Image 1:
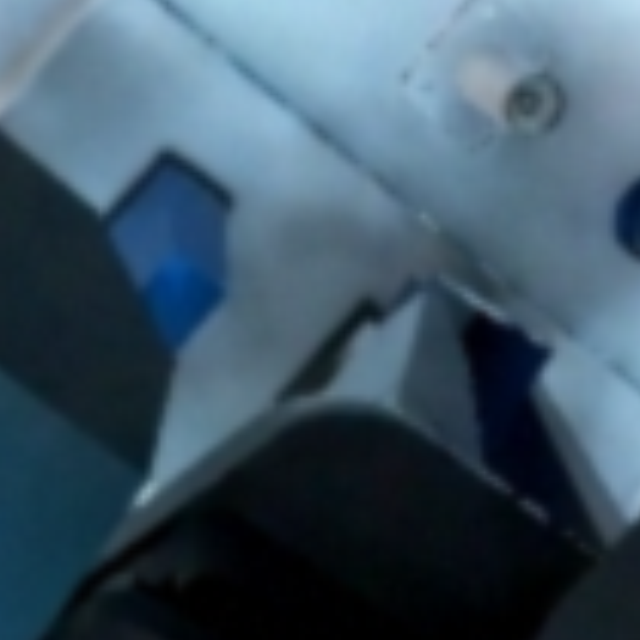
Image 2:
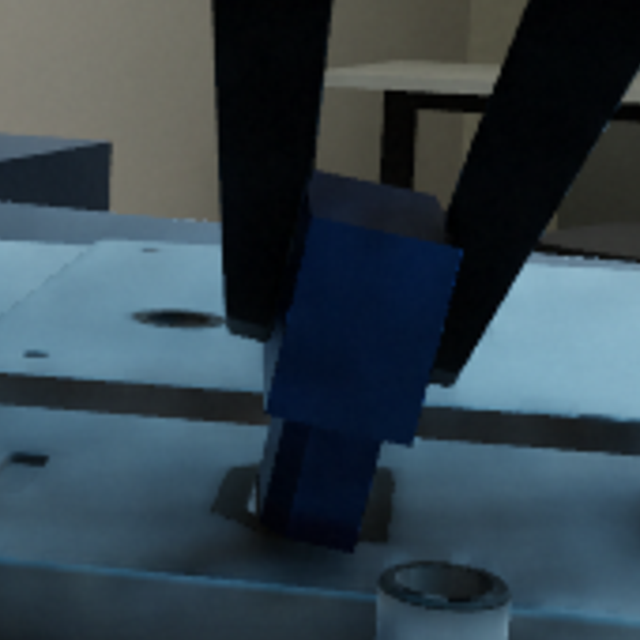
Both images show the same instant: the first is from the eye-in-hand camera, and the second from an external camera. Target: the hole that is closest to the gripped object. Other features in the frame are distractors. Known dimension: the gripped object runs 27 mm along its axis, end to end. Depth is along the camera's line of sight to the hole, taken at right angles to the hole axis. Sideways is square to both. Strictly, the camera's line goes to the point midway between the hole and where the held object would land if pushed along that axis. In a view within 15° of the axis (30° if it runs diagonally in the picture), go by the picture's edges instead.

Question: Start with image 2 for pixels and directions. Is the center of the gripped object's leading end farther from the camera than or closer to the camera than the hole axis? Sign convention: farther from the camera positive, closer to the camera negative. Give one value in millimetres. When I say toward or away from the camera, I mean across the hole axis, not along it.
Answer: -10.2
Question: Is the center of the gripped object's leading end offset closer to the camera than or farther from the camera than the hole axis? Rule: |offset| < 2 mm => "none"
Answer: closer
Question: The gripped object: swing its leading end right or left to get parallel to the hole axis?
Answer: right
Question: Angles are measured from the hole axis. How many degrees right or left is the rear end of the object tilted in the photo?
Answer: 10° right.
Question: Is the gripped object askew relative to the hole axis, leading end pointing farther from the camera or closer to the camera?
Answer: farther
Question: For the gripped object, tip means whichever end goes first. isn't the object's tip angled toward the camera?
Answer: no
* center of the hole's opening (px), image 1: (347, 390)
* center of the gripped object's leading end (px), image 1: (400, 338)
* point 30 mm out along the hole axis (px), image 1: (438, 504)
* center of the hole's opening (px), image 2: (305, 495)
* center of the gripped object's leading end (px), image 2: (303, 506)
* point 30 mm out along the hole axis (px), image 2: (321, 166)
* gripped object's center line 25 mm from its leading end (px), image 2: (372, 224)
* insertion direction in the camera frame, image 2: [-0.03, 0.99, 0.13]
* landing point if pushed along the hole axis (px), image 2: (302, 529)
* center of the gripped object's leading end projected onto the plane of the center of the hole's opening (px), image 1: (394, 332)
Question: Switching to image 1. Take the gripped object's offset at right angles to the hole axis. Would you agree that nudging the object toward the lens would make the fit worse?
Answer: Yes
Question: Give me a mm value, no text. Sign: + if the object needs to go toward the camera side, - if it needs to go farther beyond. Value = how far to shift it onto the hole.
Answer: -2.6
